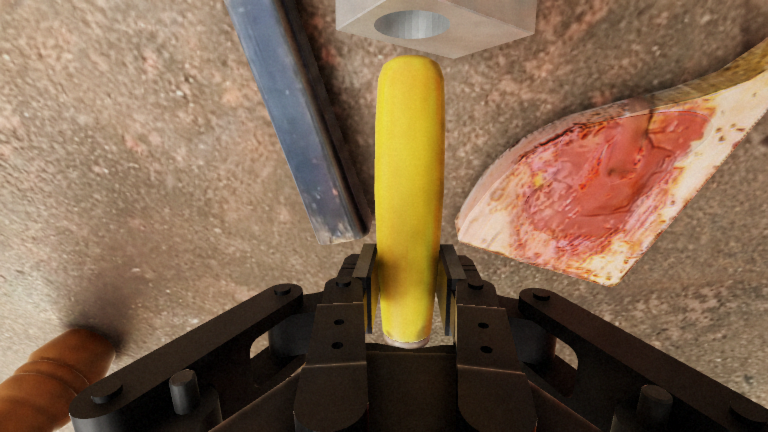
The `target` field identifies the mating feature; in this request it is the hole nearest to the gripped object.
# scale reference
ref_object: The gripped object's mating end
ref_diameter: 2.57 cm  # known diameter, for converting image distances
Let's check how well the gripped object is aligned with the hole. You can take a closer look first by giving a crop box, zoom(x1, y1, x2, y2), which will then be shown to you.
zoom(230, 0, 590, 360)
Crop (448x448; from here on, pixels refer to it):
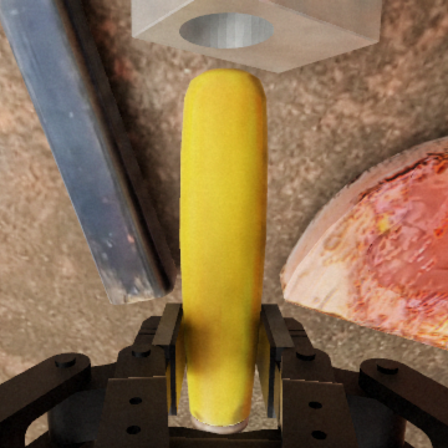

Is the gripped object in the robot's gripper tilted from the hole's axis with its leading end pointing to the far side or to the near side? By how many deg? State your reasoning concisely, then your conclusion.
If it were straight, the gripped object would be seen about 75° from end-on
It's seen about 78° from end-on
Its back end leans 78 - 75 = 3° to the far side, so its leading end points to the near side
Answer: near side, 3 degrees

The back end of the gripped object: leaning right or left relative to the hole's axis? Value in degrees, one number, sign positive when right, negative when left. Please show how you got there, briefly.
Leading end at (225, 72)
50 mm back along its center line: (222, 237)
If it were straight, that would be at (221, 238)
The difference has a component of 1.2 px right
At about 3.13 px/mm, that's 1.2 / 3.13 = 0.4 mm
Its back end leans asin(0.4 / 50) = 0° that way
Answer: 0

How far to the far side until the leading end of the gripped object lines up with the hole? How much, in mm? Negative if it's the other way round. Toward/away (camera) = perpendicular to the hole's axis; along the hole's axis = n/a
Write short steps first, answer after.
Leading end at (225, 72), hole at (226, 32)
Gap along the axis ≈ 12.0 mm
Pushed straight in, it lands at (226, 29)
Its miss has a component of 3.0 px to the near side
Scale that way ≈ 1.26 px/mm
Offset = 3.0 / 1.26 = 2.4 mm
Answer: 2.4

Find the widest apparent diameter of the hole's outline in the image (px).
95 px

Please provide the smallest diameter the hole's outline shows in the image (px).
36 px

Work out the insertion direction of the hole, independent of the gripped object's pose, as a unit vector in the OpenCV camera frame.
[0.01, -0.99, -0.15]

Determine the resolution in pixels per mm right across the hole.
3.3

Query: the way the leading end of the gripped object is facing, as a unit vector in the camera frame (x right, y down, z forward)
[0.00, -0.98, -0.21]

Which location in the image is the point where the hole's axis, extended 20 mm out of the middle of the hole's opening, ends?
(224, 101)
